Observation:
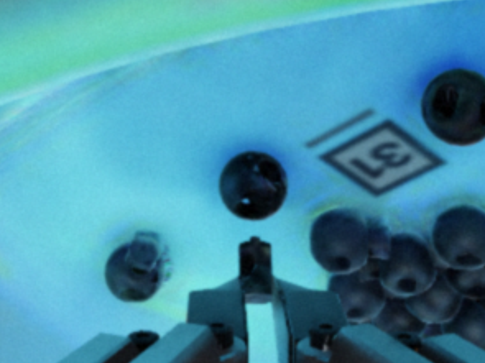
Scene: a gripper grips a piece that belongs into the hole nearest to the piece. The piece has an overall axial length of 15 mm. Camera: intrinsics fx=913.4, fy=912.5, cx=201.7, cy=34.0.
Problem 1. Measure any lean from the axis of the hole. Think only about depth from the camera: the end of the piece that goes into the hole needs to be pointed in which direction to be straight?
Away from the camera

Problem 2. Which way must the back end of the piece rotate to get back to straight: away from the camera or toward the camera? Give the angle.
Toward the camera, 11.9°

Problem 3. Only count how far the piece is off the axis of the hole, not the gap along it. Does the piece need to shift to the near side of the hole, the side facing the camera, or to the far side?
near

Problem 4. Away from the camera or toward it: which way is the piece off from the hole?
away

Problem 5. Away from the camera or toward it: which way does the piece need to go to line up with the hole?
toward
